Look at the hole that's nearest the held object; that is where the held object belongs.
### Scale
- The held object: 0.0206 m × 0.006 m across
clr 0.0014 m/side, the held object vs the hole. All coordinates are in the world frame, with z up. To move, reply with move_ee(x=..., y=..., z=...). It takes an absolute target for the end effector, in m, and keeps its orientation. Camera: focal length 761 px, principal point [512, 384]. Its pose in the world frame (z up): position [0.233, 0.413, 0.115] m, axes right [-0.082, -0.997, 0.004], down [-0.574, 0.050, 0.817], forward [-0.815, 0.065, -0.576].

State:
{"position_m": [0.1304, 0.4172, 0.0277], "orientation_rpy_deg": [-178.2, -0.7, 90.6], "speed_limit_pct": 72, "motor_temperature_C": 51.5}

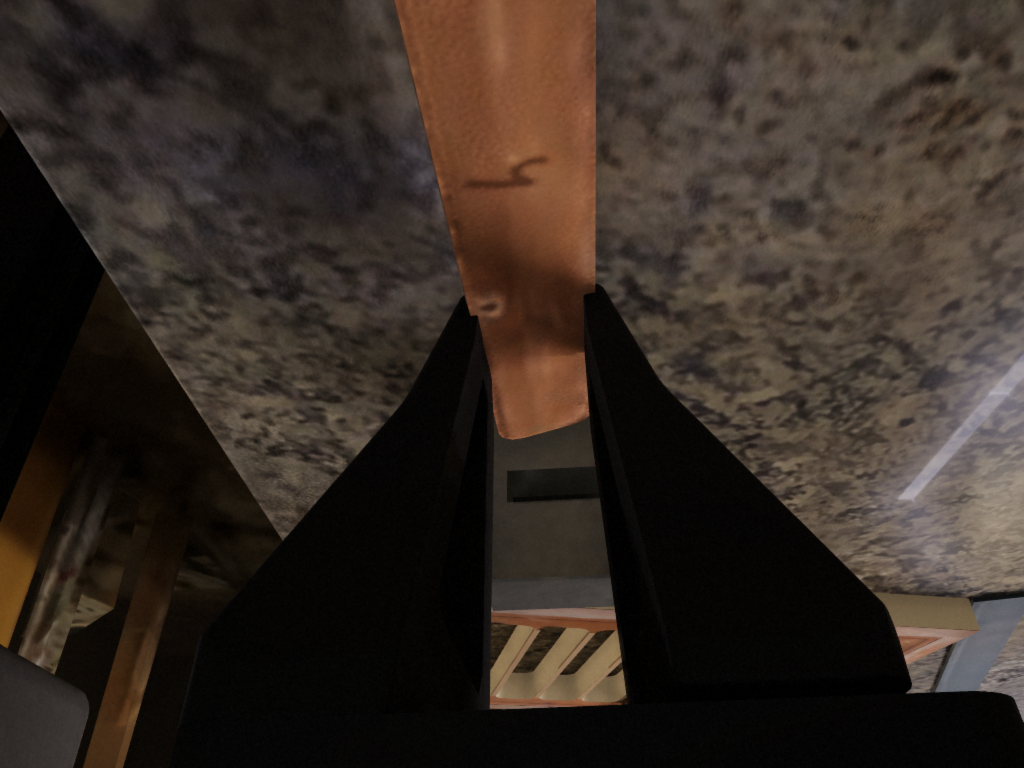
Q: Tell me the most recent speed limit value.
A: 72%

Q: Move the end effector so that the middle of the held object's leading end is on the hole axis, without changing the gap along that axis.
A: move_ee(x=0.1304, y=0.4169, z=0.0273)

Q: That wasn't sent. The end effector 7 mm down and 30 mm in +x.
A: move_ee(x=0.1604, y=0.4172, z=0.0207)
